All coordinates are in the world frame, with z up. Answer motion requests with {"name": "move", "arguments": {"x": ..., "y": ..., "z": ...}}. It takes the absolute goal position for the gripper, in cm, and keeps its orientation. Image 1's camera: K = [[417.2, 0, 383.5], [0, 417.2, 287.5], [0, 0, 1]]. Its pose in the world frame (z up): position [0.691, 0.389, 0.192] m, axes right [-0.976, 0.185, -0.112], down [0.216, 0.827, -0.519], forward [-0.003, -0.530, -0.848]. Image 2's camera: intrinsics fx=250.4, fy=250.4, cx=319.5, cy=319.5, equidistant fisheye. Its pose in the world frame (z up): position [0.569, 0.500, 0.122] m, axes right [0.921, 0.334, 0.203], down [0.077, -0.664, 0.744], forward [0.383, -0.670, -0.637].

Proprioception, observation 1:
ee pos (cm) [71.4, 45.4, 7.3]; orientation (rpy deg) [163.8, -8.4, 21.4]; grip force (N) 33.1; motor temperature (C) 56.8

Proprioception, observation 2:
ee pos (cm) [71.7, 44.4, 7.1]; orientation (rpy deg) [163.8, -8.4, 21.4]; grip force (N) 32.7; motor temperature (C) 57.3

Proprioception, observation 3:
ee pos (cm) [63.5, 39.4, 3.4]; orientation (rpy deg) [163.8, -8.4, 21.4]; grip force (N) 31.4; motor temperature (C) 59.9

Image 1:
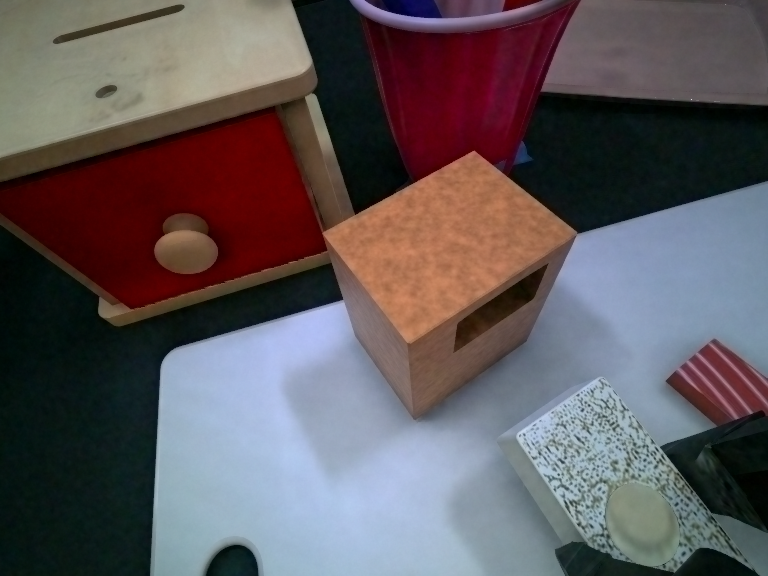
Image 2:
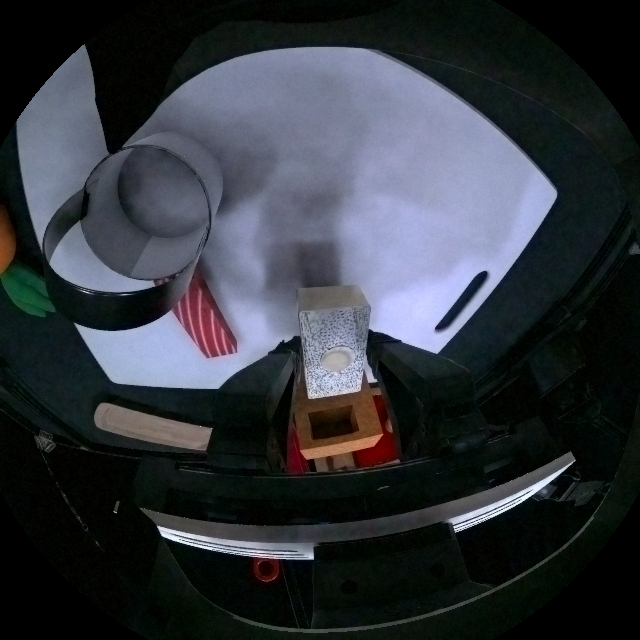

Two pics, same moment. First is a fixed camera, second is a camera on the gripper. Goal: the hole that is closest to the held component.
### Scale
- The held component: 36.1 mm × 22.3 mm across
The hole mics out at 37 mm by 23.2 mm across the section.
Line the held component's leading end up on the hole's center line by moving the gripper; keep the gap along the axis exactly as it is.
{"name": "move", "arguments": {"x": 63.1, "y": 39.3, "z": 5.3}}
